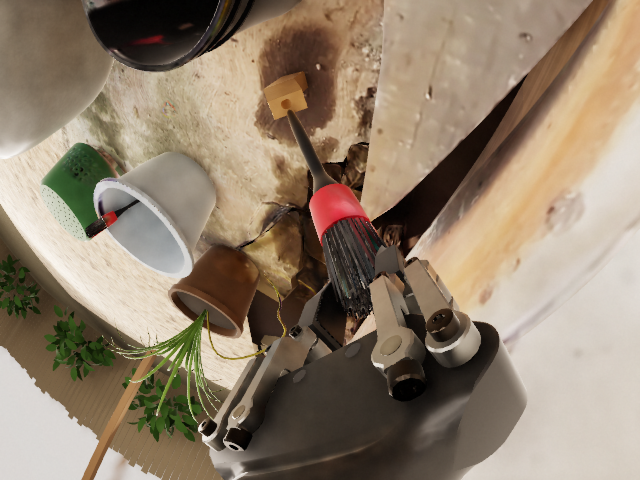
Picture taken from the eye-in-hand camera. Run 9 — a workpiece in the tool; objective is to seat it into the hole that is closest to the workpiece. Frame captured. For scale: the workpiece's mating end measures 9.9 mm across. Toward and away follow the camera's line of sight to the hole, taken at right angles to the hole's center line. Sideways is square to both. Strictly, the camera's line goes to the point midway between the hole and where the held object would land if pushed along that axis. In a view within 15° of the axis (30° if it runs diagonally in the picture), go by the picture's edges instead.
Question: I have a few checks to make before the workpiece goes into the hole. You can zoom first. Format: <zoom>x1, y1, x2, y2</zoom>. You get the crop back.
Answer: <zoom>230, 60, 330, 160</zoom>
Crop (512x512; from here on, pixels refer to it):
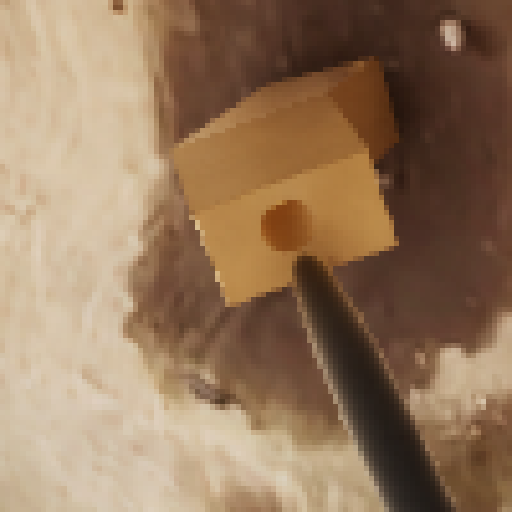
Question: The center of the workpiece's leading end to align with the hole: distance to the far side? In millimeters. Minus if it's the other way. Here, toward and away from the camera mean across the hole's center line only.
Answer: -7.2
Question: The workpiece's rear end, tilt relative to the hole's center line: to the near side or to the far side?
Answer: far side
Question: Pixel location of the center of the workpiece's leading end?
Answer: (303, 261)
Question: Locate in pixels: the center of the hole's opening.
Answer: (288, 225)
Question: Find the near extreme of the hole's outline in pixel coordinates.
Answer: (277, 202)
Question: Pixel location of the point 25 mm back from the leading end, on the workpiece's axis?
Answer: (329, 315)
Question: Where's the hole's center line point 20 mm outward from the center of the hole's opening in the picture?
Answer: (305, 260)
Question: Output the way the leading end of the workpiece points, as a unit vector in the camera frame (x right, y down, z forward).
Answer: [-0.27, -0.74, 0.62]
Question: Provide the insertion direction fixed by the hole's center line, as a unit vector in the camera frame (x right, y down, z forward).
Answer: [-0.25, -0.70, 0.67]
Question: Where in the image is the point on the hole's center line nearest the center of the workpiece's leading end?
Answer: (291, 231)
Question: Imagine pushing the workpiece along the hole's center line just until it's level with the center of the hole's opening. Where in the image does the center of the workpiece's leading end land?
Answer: (301, 255)
